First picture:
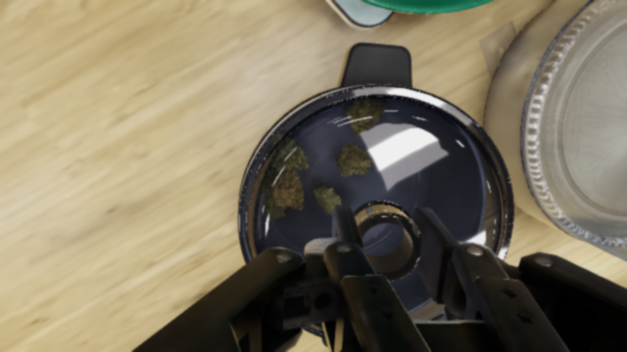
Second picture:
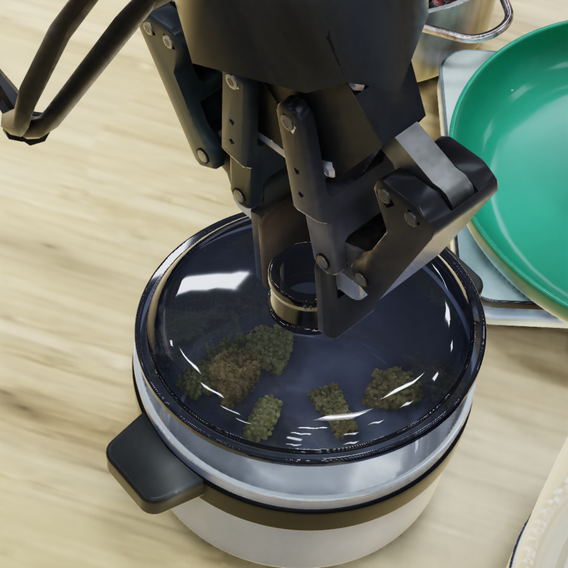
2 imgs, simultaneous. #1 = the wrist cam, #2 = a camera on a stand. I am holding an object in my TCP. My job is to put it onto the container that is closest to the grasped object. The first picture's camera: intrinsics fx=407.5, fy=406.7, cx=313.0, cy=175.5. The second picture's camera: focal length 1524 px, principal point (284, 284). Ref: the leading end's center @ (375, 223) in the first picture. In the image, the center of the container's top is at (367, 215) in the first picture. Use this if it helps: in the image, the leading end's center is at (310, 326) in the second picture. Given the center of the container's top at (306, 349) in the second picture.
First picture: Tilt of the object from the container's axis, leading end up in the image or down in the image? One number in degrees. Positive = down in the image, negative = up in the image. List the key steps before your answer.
Leading end at (375, 223)
20 mm back along its center line: (382, 240)
If it were straight, that would be at (389, 241)
The difference has a component of 0.9 px up in the image
At about 2.28 px/mm, that's 0.9 / 2.28 = 0.4 mm
Its tail end leans asin(0.4 / 20) = 1° that way, so its leading end points down in the image
Final answer: 1
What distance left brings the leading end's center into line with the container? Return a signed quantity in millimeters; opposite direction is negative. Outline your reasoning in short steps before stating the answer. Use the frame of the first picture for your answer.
Leading end at (375, 223), container at (367, 215)
Gap along the axis ≈ 13.3 mm
Pushed straight on, it lands at (367, 214)
Its miss has a component of 0.8 px left
Scale that way ≈ 2.0 px/mm
Offset = 0.8 / 2.0 = 0.4 mm
Final answer: -0.4
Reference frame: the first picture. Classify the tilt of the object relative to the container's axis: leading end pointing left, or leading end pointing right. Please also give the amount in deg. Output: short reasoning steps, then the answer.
Leading end at (375, 223)
20 mm back along its center line: (382, 240)
If it were straight, that would be at (389, 241)
The difference has a component of 6.5 px left
At about 2.38 px/mm, that's 6.5 / 2.38 = 2.7 mm
Its tail end leans asin(2.7 / 20) = 8° that way, so its leading end points right
Final answer: 8° right
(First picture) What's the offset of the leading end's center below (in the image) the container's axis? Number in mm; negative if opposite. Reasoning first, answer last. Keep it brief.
Leading end at (375, 223), container at (367, 215)
Gap along the axis ≈ 13.3 mm
Pushed straight on, it lands at (367, 214)
Its miss has a component of 1.5 px up in the image
Scale that way ≈ 1.94 px/mm
Offset = 1.5 / 1.94 = 0.8 mm
Final answer: -0.8
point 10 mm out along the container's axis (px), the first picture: (373, 222)
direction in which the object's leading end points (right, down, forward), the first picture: [-0.01, -0.23, 0.97]
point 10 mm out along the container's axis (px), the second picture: (308, 333)
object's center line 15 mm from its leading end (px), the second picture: (310, 297)
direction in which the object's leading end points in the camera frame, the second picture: [0.01, 0.70, 0.72]
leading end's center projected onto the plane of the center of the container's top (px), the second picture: (307, 348)
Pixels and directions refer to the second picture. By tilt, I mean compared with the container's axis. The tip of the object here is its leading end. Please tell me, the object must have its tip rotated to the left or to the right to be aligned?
To the left.
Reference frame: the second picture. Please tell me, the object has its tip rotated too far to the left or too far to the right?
Too far to the right.
